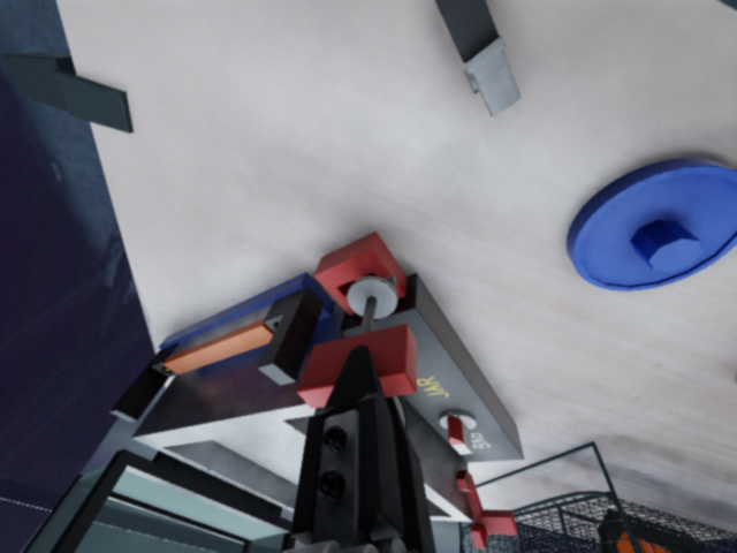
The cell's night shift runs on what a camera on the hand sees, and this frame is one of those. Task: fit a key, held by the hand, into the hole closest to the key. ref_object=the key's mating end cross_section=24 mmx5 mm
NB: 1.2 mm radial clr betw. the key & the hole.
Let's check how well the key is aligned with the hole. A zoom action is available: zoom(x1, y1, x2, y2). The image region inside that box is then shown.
zoom(290, 200, 450, 360)
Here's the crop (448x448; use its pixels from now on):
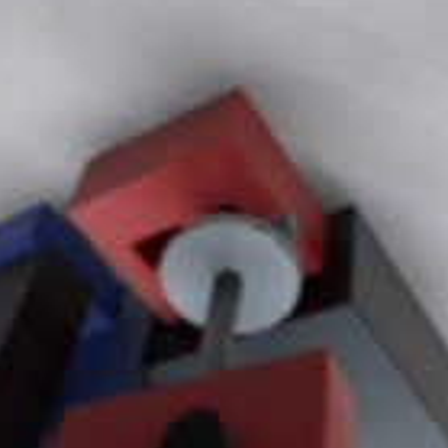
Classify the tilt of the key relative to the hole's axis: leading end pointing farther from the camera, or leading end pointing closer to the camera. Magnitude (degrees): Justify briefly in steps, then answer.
If it were straight, the key would be seen about 42° from end-on
It's seen about 36° from end-on
Its tail end leans 42 - 36 = 6° closer to the camera, so its leading end points farther from the camera
Answer: 6° farther
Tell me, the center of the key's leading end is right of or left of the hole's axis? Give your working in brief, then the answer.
Leading end at (238, 232), hole at (190, 237)
Gap along the axis ≈ 8.3 mm
Pushed straight in, it lands at (243, 205)
Its miss has a component of 44.8 px right
Scale that way ≈ 4.82 px/mm
Offset = 44.8 / 4.82 = 9.3 mm
Answer: Right
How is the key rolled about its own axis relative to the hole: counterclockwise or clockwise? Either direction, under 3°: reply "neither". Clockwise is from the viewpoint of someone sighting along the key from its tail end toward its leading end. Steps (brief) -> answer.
Across its leading end, its midline runs from (185, 248) to (294, 216)
Matched to the hole, that would run from (188, 254) to (291, 209)
So it's rolled about 7° clockwise
Answer: Clockwise
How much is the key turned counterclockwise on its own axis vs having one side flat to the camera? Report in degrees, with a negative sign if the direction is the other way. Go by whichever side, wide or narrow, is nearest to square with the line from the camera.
33
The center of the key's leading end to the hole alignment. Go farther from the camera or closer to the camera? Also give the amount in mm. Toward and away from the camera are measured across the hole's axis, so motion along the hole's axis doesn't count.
11.9 mm farther
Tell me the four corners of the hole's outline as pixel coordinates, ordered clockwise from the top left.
(130, 245), (234, 203), (253, 229), (150, 269)
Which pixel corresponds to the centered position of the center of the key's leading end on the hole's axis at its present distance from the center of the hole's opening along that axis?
(183, 264)
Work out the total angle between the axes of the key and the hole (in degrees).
6
